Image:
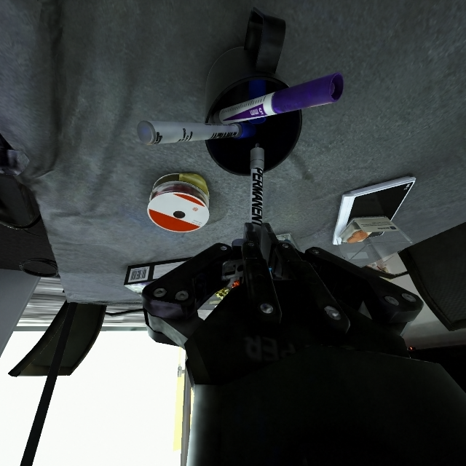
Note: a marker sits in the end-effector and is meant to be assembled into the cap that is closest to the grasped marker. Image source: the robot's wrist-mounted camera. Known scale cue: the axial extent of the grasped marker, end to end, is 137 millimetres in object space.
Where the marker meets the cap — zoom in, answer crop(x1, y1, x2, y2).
crop(200, 80, 320, 200)
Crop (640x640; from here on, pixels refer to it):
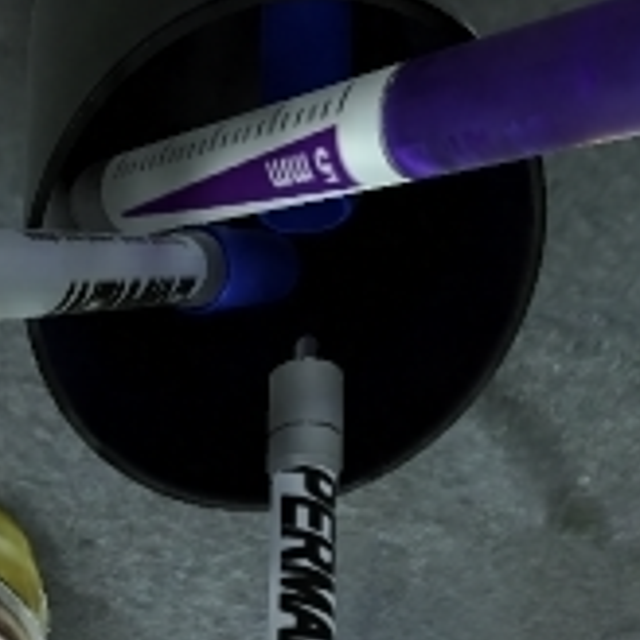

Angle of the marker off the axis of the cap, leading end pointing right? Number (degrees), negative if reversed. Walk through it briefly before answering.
Leading end at (307, 336)
50 mm back along its center line: (301, 609)
If it were straight, that would be at (306, 621)
The difference has a component of 4.5 px left
At about 5.7 px/mm, that's 4.5 / 5.7 = 0.8 mm
Its back end leans asin(0.8 / 50) = 1° that way, so its leading end points right
=> 1

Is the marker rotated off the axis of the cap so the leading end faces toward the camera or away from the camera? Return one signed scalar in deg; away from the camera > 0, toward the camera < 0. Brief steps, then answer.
If it were straight, the marker would be seen about 71° from end-on
It's seen about 59° from end-on
Its back end leans 71 - 59 = 12° toward the camera, so its leading end points away from the camera
=> 12

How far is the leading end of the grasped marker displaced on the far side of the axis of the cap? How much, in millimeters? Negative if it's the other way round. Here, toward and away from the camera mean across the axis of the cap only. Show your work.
Leading end at (307, 336), cap at (304, 212)
Gap along the axis ≈ 23.5 mm
Pushed straight in, it lands at (307, 198)
Its miss has a component of 14.0 px toward the camera
Scale that way ≈ 2.76 px/mm
Offset = 14.0 / 2.76 = 5.1 mm
=> -5.1

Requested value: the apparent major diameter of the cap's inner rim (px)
80 px

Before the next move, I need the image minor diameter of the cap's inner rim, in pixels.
38 px

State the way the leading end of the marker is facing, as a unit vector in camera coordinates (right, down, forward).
[0.03, -0.99, 0.11]
